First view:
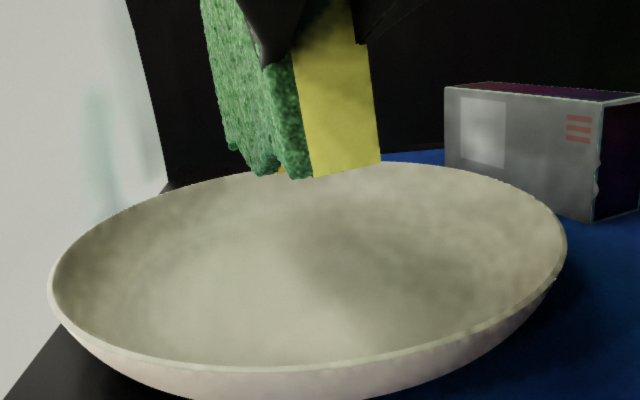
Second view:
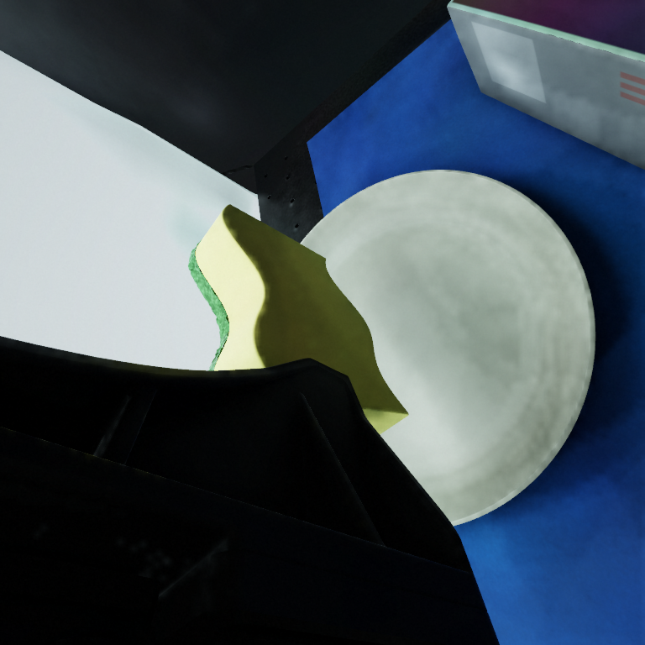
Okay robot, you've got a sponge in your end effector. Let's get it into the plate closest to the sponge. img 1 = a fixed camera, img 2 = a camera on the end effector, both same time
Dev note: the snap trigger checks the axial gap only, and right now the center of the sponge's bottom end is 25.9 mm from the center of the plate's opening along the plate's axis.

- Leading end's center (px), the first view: [291, 169]
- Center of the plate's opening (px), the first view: [305, 222]
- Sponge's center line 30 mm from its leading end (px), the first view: [277, 92]
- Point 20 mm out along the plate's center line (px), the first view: [301, 177]
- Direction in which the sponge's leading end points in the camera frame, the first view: [0.17, 0.95, 0.25]
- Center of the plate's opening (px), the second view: [375, 332]
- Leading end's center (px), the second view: [347, 341]
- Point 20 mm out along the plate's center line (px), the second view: [356, 324]
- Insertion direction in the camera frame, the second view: [0.62, 0.23, 0.75]
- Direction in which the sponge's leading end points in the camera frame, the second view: [0.69, 0.26, 0.67]
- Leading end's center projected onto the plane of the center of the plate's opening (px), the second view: [373, 350]
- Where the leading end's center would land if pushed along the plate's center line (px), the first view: [297, 231]

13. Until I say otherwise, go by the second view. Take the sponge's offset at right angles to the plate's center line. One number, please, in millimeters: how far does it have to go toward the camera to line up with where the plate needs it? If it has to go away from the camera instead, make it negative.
-3 mm

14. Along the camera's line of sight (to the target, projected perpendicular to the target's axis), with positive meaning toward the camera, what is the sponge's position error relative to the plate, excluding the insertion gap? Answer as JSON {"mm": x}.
{"mm": 3}

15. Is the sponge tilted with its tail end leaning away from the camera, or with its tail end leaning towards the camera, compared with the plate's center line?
Away
